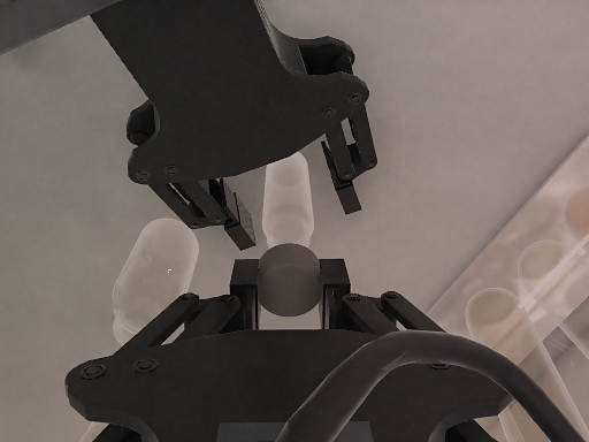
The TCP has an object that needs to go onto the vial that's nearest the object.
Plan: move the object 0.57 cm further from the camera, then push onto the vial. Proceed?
No. Tilt the object's back end 5° nearer to the camera, pivoting on its leading end. Then make that move, and push it straight on.

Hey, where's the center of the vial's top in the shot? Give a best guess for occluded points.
x=288, y=241

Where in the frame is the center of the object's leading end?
x=288, y=268

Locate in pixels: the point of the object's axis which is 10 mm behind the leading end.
x=289, y=287

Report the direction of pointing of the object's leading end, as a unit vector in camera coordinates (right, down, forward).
[-0.01, -0.51, 0.86]

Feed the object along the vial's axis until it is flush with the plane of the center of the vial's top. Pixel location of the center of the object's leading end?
x=287, y=227

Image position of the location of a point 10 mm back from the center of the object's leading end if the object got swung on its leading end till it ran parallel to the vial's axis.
x=289, y=285

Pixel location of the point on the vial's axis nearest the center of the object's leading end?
x=289, y=283
